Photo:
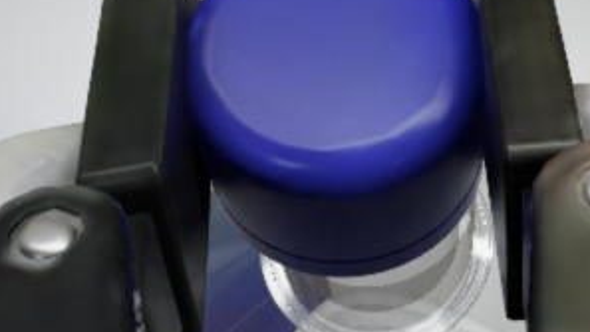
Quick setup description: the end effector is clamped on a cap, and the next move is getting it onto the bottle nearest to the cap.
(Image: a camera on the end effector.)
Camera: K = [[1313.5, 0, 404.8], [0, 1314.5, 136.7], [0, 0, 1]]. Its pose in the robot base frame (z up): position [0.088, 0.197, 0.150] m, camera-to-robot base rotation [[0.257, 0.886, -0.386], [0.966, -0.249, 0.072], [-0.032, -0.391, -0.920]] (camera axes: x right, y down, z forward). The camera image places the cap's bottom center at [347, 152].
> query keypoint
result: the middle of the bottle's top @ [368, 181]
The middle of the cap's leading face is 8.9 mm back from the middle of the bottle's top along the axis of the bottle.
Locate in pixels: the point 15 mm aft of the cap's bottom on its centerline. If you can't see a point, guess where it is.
[336, 80]
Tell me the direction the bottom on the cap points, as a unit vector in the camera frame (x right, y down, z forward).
[0.03, 0.49, 0.87]
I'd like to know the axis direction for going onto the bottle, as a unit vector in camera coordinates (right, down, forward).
[0.03, 0.39, 0.92]
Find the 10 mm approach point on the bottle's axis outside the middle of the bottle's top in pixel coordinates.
[362, 148]
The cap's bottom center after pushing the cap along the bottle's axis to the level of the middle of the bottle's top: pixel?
[352, 181]
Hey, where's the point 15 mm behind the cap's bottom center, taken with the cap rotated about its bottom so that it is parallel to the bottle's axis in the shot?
[336, 94]
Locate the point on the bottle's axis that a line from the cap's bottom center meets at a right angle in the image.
[363, 152]
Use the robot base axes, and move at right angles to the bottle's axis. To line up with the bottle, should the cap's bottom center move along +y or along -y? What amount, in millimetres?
1.7 mm +y
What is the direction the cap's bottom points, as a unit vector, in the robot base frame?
[0.10, -0.03, -0.99]
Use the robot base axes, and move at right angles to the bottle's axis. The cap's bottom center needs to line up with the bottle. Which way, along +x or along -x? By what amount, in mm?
0.5 mm +x
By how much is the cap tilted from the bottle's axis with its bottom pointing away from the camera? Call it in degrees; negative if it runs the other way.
-6
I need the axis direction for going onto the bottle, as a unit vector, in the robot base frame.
[0.00, 0.00, -1.00]
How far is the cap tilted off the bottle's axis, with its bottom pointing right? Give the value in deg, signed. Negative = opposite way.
-1
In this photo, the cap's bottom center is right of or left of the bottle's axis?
Left
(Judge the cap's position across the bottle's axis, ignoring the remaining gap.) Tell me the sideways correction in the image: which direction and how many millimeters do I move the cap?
Right, 1.7 mm
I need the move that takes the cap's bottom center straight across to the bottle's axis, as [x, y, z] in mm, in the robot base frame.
[0.5, 1.7, 0.0]
